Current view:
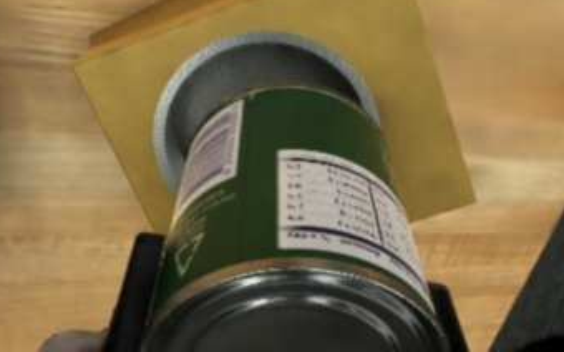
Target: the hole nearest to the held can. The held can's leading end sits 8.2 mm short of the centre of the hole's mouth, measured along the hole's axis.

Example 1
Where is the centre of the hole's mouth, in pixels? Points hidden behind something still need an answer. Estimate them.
(266, 142)

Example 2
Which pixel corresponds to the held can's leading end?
(287, 170)

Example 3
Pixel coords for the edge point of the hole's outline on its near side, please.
(268, 42)

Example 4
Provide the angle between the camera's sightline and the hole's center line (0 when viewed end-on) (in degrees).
24 deg

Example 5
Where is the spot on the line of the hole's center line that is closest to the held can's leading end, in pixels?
(266, 152)

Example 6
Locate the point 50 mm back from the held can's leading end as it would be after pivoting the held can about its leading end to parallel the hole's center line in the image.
(288, 263)

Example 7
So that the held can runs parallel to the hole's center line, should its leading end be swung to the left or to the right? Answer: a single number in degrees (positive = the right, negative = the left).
1

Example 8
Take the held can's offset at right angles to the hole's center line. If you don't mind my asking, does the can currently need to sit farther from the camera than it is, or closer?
closer

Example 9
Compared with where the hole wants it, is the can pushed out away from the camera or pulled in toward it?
Pushed out

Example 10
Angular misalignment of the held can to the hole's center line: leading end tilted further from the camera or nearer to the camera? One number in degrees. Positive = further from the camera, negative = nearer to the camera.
-10

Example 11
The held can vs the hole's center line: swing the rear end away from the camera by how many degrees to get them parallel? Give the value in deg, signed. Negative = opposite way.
-10

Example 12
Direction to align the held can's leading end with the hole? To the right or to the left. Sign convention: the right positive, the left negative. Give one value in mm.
-7

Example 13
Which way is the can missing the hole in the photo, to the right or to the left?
It's missing it to the right.

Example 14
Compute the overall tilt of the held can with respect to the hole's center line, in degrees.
10 deg
